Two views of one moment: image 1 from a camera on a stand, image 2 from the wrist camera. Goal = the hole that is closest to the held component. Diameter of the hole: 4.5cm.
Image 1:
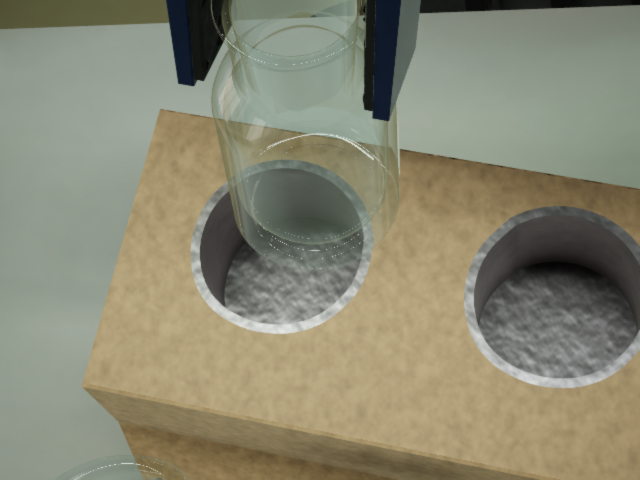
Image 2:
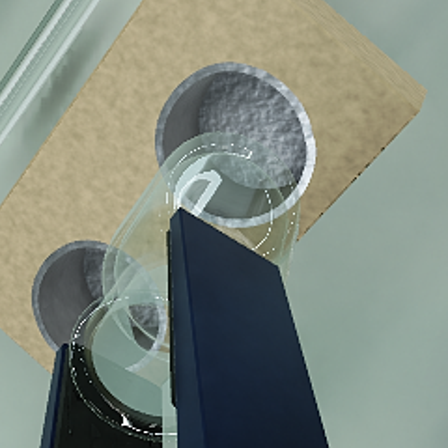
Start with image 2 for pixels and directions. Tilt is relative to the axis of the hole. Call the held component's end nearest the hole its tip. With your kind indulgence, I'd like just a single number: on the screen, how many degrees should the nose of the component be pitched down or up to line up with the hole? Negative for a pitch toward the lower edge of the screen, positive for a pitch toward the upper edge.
-7°

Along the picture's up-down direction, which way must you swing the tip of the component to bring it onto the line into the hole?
Downward

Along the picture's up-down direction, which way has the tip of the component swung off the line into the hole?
Upward

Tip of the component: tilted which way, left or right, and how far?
6° to the left

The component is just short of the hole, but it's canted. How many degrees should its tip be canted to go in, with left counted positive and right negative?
-6°

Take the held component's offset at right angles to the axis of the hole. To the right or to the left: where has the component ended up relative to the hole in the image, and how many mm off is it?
To the right, 2.1 mm

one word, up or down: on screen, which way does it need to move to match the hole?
up
